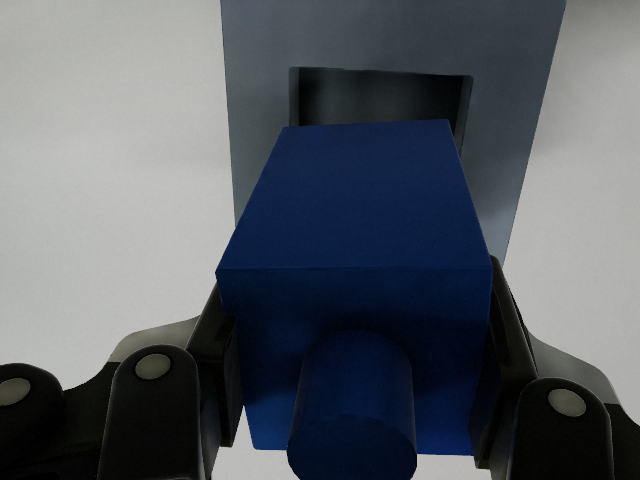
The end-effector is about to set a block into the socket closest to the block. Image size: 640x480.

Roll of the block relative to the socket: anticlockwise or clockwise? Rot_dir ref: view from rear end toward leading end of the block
Anticlockwise
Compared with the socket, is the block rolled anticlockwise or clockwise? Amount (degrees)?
Anticlockwise, 6°
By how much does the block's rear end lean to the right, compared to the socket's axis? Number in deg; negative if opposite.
1
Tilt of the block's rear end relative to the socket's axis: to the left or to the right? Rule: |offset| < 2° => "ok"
ok
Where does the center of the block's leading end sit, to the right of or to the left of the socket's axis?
Left
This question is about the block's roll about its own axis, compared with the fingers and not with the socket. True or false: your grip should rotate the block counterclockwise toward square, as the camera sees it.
False
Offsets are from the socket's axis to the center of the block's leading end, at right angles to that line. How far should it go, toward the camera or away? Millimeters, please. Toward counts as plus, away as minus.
+6.5 mm
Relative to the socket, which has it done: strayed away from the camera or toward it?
away
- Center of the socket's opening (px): (373, 156)
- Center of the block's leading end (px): (366, 197)
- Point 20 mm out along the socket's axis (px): (370, 185)
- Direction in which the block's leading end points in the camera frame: [0.10, -0.51, 0.85]
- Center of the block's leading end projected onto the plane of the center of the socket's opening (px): (368, 176)
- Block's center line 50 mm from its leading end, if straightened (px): (355, 304)
